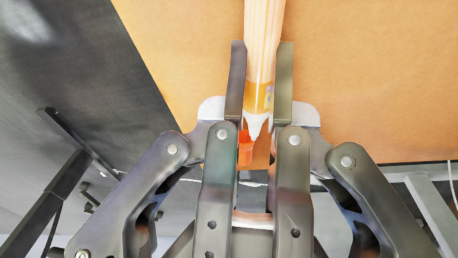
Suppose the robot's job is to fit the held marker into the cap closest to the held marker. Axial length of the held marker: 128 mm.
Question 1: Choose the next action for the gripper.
Shift the held marker 6.2 mm left and 6.1 mm away from the camera. Then guide it straight in.
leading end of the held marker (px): (253, 139)
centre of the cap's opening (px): (244, 136)
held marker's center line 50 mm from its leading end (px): (259, 72)
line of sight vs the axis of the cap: 43.3°
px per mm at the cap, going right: 1.4
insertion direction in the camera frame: [0.04, 0.71, 0.70]
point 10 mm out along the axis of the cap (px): (244, 126)
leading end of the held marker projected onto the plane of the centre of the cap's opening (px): (253, 143)
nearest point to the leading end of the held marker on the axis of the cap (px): (244, 132)
